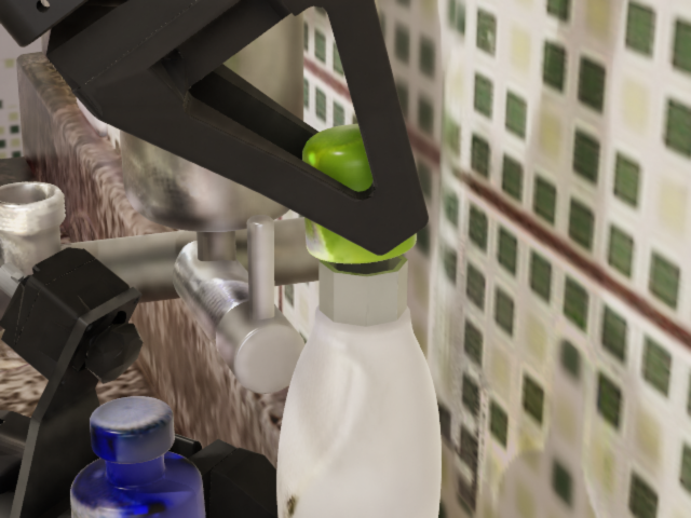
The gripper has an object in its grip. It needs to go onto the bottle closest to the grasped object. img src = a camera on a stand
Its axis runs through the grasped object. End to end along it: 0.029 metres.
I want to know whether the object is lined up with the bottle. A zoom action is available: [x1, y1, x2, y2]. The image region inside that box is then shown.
[240, 70, 510, 340]
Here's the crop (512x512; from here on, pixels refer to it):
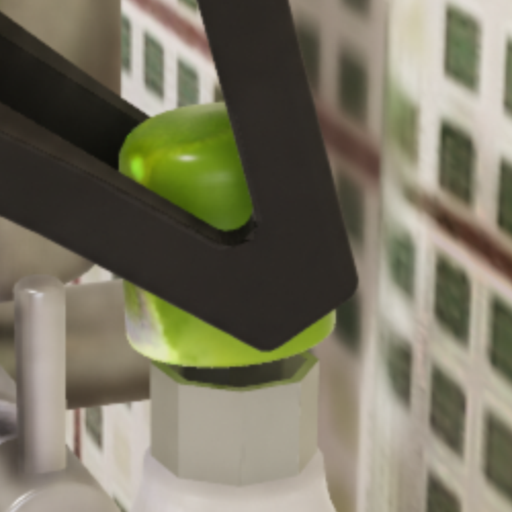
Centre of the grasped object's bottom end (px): (231, 332)
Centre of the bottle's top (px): (235, 360)
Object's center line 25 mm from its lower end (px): (219, 142)
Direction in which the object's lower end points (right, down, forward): [0.06, 0.93, 0.36]
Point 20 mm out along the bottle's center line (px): (236, 209)
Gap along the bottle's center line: 3.1 mm
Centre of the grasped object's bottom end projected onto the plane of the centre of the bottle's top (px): (231, 355)
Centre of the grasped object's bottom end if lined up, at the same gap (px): (235, 337)
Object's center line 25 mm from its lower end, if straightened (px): (233, 142)
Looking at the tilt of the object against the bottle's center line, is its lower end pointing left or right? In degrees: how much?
Right, 4°
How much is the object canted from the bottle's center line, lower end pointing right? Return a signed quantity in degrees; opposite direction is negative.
4
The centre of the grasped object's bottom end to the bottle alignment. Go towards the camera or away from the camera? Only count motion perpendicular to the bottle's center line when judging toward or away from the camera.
Towards
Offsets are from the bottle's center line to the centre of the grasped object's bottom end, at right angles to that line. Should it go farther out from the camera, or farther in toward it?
Farther in toward the camera, 1.6 mm.
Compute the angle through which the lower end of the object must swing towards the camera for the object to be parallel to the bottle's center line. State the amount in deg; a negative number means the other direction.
-1
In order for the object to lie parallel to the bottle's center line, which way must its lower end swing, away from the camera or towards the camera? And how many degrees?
Away, 1°
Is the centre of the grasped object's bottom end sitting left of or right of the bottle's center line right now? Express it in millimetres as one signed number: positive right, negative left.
-0.5
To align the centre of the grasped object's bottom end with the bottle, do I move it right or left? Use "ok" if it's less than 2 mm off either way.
ok
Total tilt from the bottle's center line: 4°
